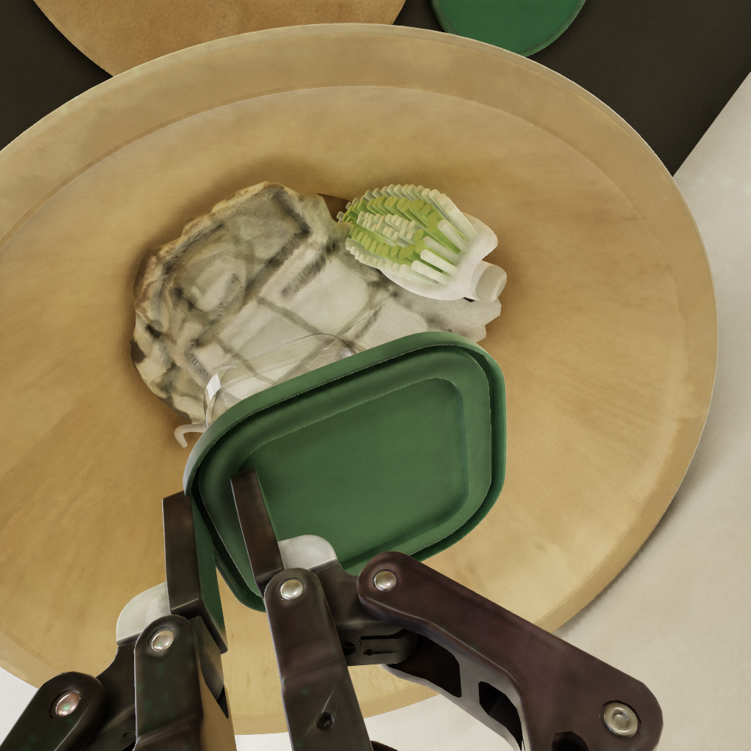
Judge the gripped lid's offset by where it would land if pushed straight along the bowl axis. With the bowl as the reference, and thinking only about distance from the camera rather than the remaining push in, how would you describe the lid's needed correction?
Further from the camera
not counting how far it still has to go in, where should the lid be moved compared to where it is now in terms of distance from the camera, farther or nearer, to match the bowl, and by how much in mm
farther, 33.7 mm
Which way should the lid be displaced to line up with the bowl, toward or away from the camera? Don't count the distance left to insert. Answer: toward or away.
away
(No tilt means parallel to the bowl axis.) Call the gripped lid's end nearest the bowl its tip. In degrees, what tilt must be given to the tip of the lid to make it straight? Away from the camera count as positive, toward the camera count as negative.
+9°
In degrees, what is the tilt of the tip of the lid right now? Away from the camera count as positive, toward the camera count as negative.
-9°
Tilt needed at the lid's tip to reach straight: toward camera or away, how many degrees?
Away, 9°
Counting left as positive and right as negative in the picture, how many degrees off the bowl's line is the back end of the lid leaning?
-8°
